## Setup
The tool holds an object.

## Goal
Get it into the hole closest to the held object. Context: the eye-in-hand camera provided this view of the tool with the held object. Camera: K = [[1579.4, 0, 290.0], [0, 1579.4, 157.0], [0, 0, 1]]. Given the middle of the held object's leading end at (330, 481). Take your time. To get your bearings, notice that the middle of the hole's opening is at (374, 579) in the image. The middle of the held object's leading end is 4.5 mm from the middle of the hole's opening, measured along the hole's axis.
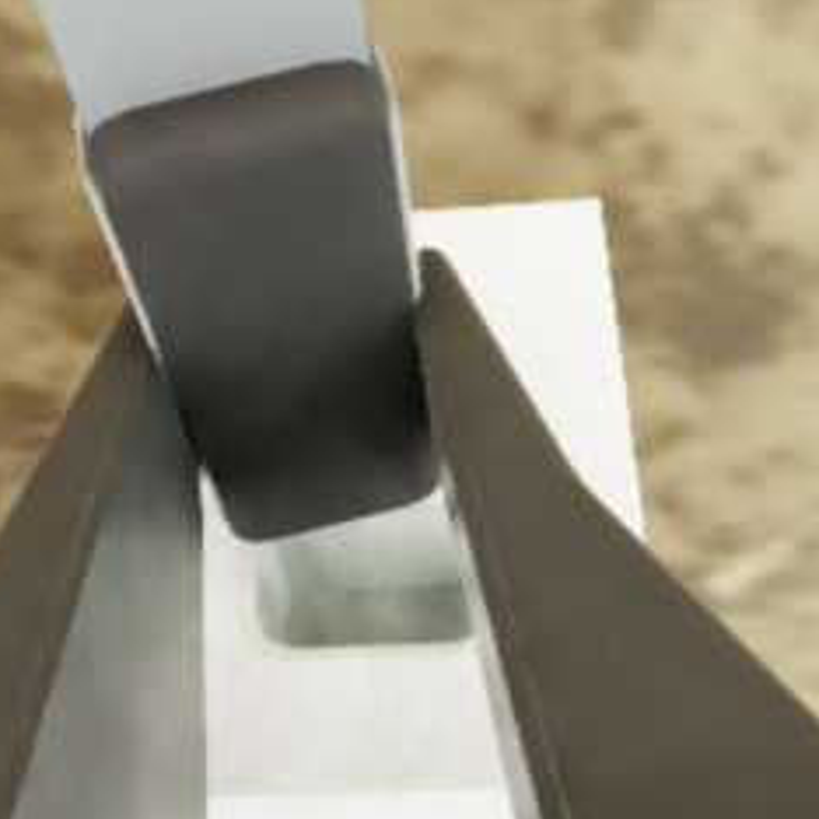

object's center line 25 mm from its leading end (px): (292, 335)
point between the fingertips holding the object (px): (279, 297)
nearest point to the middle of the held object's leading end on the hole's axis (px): (368, 557)
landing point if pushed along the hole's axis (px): (336, 503)
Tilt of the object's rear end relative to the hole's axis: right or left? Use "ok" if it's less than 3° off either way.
ok
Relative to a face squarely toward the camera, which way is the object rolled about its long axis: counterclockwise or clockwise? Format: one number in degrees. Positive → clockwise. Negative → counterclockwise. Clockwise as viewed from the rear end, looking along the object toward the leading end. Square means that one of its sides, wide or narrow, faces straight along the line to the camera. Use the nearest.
1
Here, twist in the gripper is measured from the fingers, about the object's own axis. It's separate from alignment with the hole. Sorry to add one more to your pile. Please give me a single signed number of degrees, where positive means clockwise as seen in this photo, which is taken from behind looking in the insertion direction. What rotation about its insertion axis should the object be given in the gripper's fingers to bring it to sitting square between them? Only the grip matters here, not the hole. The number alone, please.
7
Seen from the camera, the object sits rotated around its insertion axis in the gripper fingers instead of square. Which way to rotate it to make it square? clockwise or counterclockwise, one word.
clockwise
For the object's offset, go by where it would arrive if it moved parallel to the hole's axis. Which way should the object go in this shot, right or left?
It should go right.
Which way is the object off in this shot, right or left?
It's off to the left.
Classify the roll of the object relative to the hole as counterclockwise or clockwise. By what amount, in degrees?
12° counterclockwise
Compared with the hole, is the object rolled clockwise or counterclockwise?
counterclockwise
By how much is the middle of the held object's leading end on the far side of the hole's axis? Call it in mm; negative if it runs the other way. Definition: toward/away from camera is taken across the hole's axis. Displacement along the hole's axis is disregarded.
8
